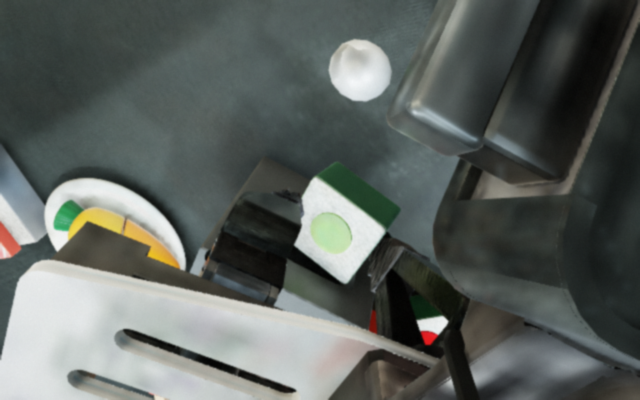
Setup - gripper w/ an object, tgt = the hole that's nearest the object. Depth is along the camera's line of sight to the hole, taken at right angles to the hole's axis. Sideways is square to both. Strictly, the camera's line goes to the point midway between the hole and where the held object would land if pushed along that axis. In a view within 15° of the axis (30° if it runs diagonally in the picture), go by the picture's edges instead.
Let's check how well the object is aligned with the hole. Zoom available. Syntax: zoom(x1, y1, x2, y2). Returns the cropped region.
zoom(270, 150, 410, 290)
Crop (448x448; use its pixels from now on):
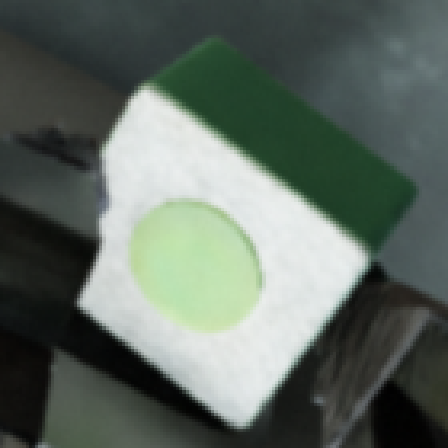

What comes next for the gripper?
Turn the object 16.0° anticlockwise, as seen from its rear end. Then guide it straight in.

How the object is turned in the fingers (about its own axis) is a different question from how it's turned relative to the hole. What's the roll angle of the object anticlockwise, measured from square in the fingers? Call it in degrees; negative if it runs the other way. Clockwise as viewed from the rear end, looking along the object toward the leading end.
-22.9

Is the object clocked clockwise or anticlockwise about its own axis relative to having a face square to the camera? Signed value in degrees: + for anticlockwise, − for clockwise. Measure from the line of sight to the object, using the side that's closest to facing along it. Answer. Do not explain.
-6.4
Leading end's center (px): [167, 318]
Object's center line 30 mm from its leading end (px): [263, 173]
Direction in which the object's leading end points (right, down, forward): [-0.43, 0.72, 0.55]
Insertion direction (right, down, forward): [-0.42, 0.71, 0.56]
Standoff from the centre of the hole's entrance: 4 mm
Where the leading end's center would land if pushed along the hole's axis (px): [157, 333]
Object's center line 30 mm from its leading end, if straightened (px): [261, 174]
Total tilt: 1.1°
